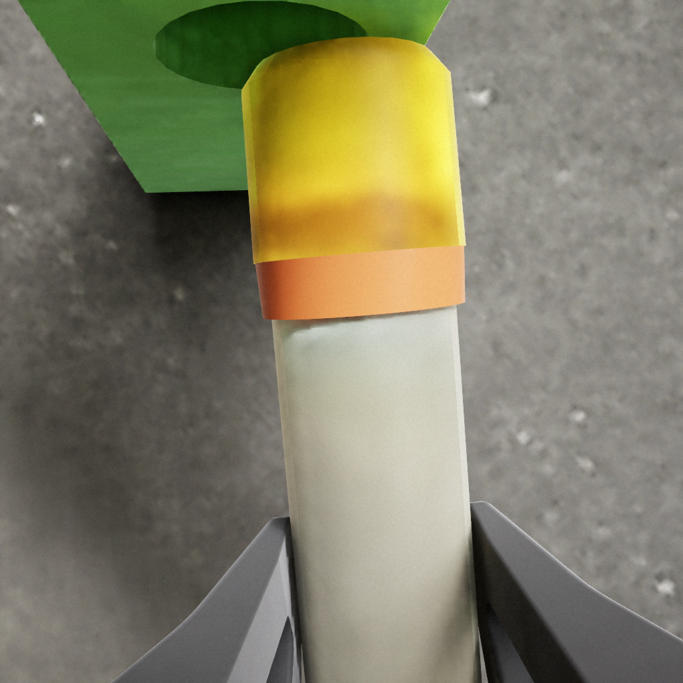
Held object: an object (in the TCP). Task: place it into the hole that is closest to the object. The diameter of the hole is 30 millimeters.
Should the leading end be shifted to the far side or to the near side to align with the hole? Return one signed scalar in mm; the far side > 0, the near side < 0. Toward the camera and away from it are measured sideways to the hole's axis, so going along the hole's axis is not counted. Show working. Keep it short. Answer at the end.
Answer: Leading end at (343, 65), hole at (263, 51)
Gap along the axis ≈ 4.1 mm
Pushed straight in, it lands at (342, 34)
Its miss has a component of 13.4 px to the near side
Scale that way ≈ 3.02 px/mm
Offset = 13.4 / 3.02 = 4.4 mm
Answer: 4.4

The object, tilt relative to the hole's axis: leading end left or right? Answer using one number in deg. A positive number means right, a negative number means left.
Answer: -2

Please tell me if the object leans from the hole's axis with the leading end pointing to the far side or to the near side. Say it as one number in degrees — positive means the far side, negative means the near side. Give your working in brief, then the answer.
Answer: If it were straight, the object would be seen about 69° from end-on
It's seen about 75° from end-on
Its rear end leans 75 - 69 = 6° to the far side, so its leading end points to the near side
Answer: -6

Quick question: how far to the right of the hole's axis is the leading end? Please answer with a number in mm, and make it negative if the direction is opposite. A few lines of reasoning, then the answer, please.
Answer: Leading end at (343, 65), hole at (263, 51)
Gap along the axis ≈ 4.1 mm
Pushed straight in, it lands at (342, 34)
Its miss has a component of 79.5 px right
Scale that way ≈ 7.27 px/mm
Offset = 79.5 / 7.27 = 10.9 mm
Answer: 10.9
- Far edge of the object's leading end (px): (340, 89)
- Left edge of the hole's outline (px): (155, 55)
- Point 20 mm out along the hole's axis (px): (271, 193)
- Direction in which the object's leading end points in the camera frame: [-0.08, -0.99, -0.10]
